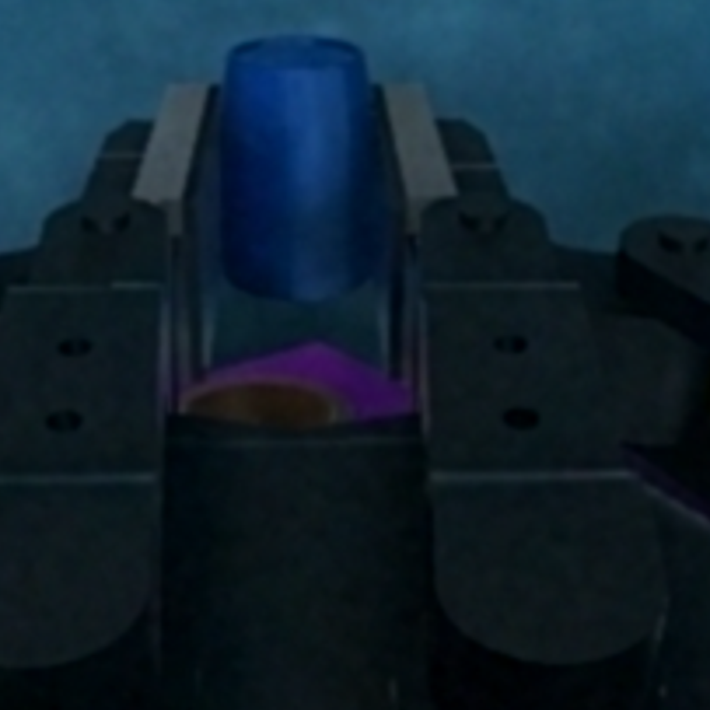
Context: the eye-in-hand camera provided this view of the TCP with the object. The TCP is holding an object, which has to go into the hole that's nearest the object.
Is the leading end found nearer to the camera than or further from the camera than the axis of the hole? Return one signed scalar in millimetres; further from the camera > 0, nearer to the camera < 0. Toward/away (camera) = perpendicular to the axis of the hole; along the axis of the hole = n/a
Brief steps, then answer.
Leading end at [297, 270], hole at [257, 414]
Gap along the axis ≈ 18.8 mm
Pushed straight in, it lands at [301, 403]
Its miss has a component of 9.2 px further from the camera
Scale that way ≈ 3.23 px/mm
Offset = 9.2 / 3.23 = 2.8 mm
Answer: 2.8

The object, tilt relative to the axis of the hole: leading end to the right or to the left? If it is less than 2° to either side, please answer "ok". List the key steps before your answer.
Leading end at [297, 270]
20 mm back along its center line: [296, 121]
If it were straight, that would be at [293, 118]
The difference has a component of 1.8 px to the right
At about 8.12 px/mm, that's 1.8 / 8.12 = 0.2 mm
Its back end leans asin(0.2 / 20) = 1° that way, so its leading end points to the left
Answer: ok

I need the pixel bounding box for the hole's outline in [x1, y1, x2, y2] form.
[179, 383, 334, 449]

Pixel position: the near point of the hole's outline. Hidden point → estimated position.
[257, 449]

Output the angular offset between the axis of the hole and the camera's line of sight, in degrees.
64
